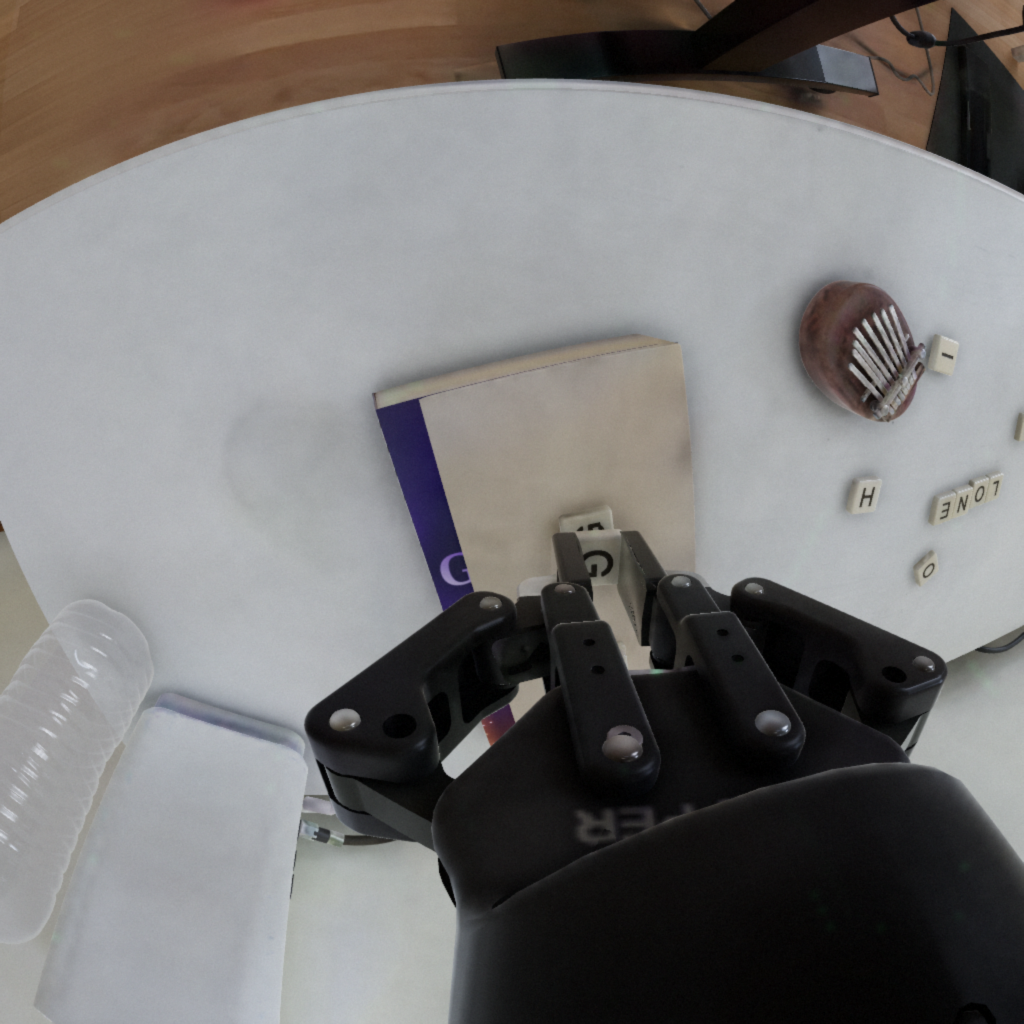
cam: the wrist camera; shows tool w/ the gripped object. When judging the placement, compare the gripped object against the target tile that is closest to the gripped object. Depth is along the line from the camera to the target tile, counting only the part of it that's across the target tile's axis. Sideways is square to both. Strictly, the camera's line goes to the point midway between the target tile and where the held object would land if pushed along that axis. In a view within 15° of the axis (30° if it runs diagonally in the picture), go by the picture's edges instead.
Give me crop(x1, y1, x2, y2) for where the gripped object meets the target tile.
crop(490, 460, 630, 600)
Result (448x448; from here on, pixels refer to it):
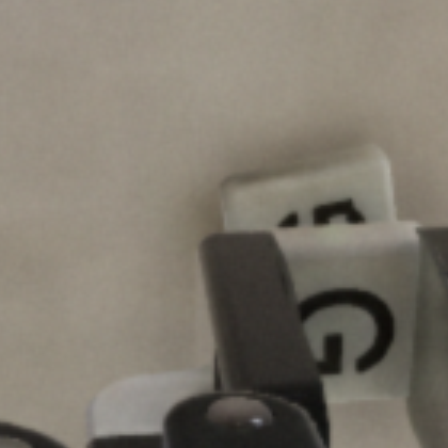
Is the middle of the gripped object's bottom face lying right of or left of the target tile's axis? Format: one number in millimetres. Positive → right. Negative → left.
-1
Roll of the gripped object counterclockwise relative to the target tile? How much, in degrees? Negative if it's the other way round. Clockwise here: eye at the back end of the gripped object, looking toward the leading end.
-8
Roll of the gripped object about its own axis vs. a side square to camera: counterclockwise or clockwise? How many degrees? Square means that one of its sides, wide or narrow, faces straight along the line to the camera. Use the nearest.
clockwise, 16 degrees
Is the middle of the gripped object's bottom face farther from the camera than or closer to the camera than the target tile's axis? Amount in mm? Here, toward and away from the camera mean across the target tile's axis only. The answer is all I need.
closer, 3 mm
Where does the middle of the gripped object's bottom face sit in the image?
(329, 303)
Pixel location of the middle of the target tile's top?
(318, 248)
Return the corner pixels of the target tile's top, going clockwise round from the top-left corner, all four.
(222, 193), (391, 154), (407, 300), (247, 338)
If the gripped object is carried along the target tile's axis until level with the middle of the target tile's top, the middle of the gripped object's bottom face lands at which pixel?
(298, 237)
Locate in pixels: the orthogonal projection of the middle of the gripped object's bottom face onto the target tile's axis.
(350, 315)
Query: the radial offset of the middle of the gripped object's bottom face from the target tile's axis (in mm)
3 mm
